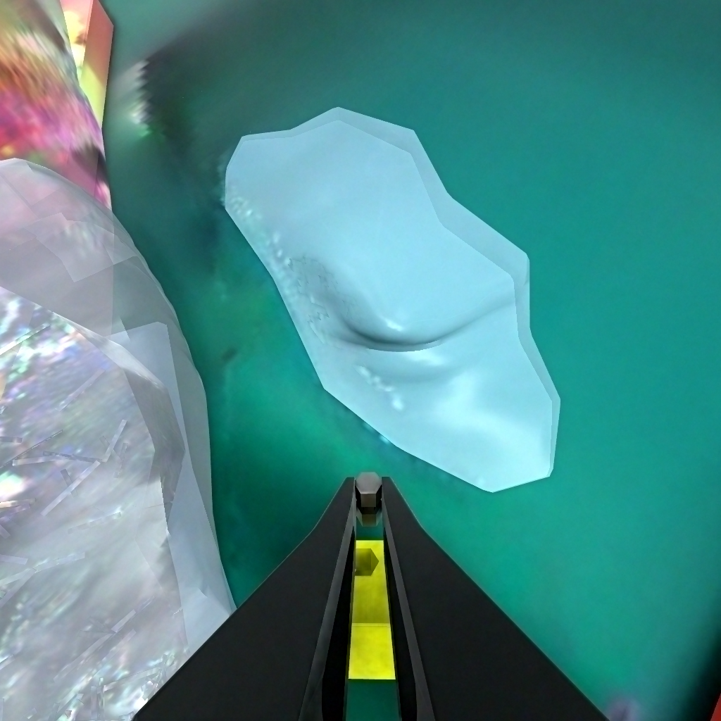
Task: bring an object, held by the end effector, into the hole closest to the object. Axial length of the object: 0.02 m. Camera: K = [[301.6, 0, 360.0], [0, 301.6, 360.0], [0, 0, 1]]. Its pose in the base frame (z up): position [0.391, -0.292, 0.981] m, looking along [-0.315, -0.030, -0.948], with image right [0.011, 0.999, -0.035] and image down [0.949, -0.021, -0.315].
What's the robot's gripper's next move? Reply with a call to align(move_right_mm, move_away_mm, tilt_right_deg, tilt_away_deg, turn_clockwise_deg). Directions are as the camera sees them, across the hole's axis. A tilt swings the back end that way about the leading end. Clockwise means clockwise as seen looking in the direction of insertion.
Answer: align(-3.1, 0.5, 1, 15, 0)
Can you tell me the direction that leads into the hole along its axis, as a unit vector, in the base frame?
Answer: [0.82, 0.00, -0.57]
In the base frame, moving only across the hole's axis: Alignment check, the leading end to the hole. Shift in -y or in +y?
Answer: -y
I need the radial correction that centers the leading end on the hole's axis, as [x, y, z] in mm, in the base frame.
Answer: [-0.2, -3.2, -0.4]
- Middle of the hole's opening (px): [362, 561]
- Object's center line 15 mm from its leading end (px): [368, 490]
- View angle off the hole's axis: 40 degrees
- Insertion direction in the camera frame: [0.03, 0.96, 0.28]
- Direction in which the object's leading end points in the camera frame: [0.04, 0.86, 0.51]
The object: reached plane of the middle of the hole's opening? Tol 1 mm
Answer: No
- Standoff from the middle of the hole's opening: 22.4 mm
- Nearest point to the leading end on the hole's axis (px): [360, 515]
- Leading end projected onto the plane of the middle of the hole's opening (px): [370, 562]
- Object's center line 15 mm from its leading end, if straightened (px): [368, 481]
